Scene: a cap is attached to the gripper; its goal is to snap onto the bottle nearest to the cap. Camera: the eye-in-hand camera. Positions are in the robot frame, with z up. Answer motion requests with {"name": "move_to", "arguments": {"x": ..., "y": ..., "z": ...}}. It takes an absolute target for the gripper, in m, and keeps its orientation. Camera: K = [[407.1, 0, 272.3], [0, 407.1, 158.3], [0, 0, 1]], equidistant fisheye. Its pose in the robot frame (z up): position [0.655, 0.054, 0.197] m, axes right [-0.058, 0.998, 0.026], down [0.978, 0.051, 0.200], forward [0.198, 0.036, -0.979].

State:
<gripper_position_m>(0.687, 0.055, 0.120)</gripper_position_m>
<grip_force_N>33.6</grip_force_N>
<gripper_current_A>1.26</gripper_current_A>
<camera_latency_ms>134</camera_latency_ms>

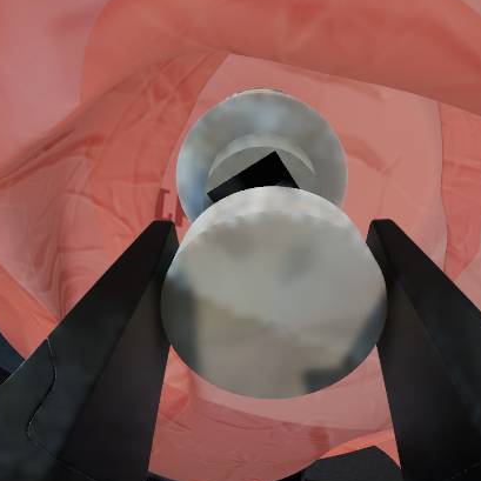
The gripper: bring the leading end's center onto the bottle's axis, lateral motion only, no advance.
{"name": "move_to", "arguments": {"x": 0.680, "y": 0.053, "z": 0.120}}

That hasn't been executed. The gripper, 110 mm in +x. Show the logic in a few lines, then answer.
Now at (0.687, 0.055, 0.120)
Move by (0.110, 0.000, 0.000)
x: 0.687 + 0.110 = 0.797
y: 0.055 + 0.000 = 0.055
z: 0.120 + 0.000 = 0.120
Answer: {"name": "move_to", "arguments": {"x": 0.797, "y": 0.055, "z": 0.120}}

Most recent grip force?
33.6 N
